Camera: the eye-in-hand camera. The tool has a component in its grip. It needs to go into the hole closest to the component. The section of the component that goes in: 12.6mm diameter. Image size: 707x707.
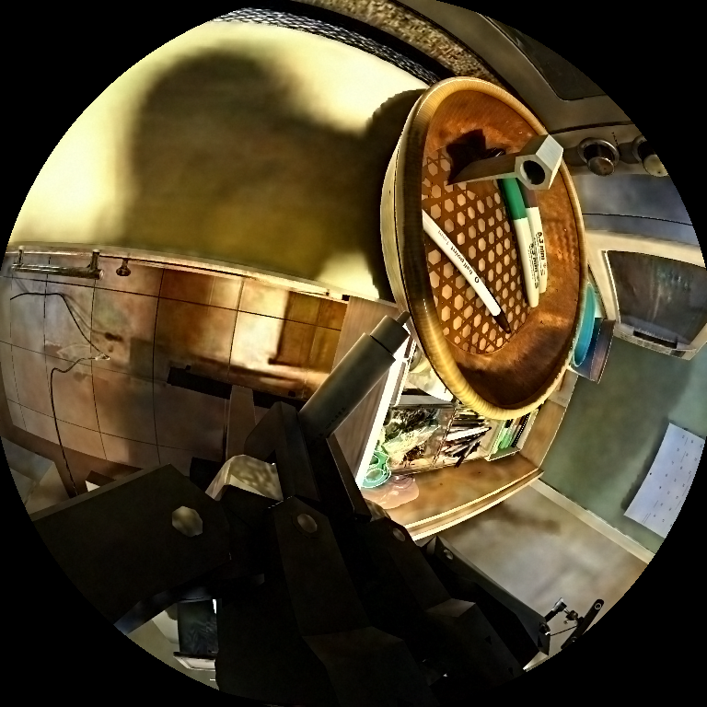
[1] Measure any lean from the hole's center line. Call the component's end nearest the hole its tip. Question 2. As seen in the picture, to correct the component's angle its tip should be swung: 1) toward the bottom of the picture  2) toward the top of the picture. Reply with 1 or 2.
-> 1
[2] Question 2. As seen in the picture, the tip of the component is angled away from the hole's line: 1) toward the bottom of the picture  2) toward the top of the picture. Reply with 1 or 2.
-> 2
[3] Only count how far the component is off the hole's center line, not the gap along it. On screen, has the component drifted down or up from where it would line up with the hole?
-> Up
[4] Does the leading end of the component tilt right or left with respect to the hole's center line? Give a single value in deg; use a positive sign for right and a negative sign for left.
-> 1
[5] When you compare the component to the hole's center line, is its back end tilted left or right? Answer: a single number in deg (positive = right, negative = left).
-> -1
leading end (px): [408, 311]
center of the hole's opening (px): [532, 172]
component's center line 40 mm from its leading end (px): [320, 414]
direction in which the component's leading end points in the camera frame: [0.65, -0.76, -0.03]
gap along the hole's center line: 112.1 mm
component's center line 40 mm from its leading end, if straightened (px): [320, 418]
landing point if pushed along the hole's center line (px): [526, 160]
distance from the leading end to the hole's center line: 7.6 mm
